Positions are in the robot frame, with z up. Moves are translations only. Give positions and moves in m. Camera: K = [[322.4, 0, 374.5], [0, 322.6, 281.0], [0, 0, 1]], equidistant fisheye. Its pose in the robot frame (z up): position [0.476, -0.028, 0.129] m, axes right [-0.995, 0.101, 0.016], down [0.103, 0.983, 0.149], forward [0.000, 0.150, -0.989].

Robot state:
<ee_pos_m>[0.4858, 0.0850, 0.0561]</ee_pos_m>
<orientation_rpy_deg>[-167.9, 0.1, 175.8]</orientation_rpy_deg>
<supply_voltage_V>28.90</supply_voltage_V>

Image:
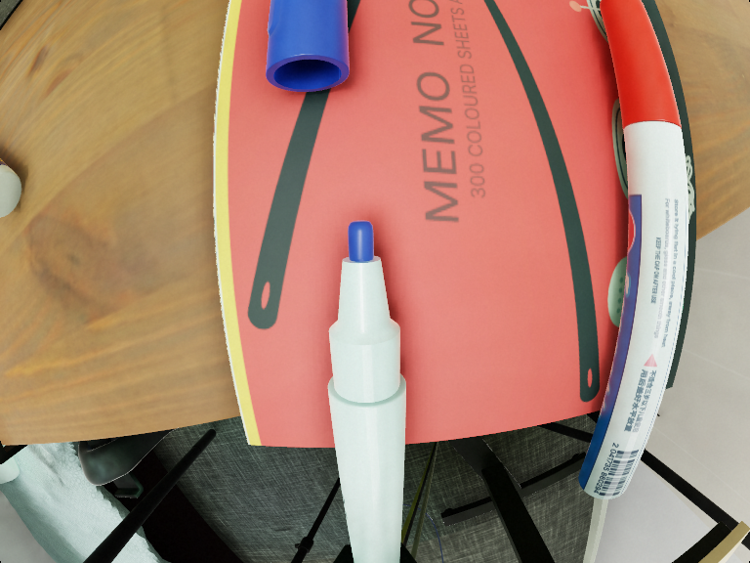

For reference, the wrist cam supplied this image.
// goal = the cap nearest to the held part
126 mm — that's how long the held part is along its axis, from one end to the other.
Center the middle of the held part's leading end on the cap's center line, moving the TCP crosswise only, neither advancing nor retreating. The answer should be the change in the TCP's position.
[0.0085, -0.0005, -0.0042]
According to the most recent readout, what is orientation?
[-167.9, 0.1, 175.8]
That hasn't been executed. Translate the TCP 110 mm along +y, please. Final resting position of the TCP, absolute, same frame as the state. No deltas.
[0.4858, 0.1950, 0.0561]
